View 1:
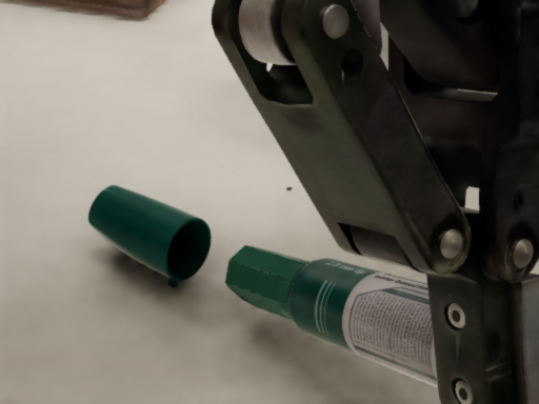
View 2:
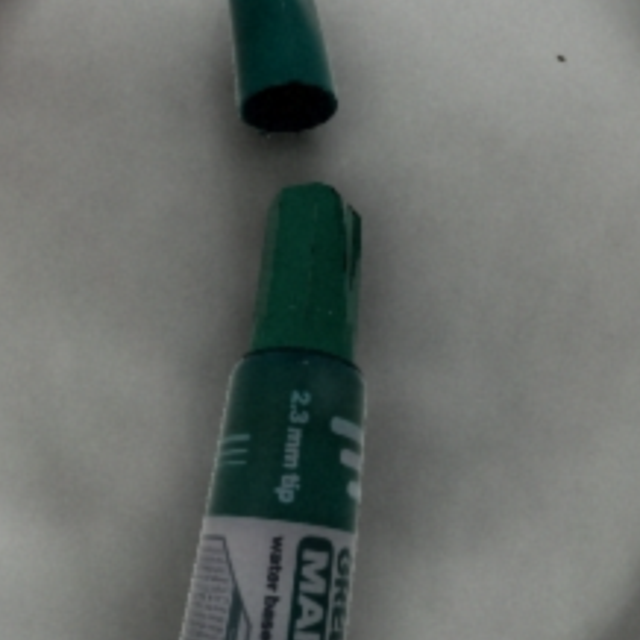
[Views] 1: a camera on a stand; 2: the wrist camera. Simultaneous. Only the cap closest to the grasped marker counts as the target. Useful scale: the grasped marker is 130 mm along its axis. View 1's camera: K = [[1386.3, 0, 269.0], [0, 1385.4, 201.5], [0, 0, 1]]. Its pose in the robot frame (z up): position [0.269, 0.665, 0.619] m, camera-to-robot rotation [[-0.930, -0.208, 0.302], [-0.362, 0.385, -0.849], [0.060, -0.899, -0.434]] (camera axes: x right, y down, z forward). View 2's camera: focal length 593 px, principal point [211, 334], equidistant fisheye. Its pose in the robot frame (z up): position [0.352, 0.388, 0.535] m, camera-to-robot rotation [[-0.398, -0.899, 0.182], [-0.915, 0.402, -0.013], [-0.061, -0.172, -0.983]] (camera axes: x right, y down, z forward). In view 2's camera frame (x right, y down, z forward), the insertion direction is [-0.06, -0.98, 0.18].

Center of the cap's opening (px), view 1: [188, 249]
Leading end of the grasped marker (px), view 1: [249, 273]
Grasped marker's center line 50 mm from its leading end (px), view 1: [372, 313]
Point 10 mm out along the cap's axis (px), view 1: [215, 262]
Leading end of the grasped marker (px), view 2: [315, 211]
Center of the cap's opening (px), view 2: [287, 109]
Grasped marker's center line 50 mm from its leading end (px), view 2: [281, 520]
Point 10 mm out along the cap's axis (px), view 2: [294, 158]
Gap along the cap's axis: 20.1 mm
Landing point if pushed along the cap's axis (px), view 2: [301, 109]
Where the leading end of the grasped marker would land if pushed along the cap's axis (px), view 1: [194, 247]
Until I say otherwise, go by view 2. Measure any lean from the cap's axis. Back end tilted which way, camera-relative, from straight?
Toward the camera.
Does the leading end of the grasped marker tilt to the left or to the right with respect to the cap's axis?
Right
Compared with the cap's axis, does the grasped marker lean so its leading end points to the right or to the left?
Right
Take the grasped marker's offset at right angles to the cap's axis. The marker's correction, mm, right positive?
-2.5 mm
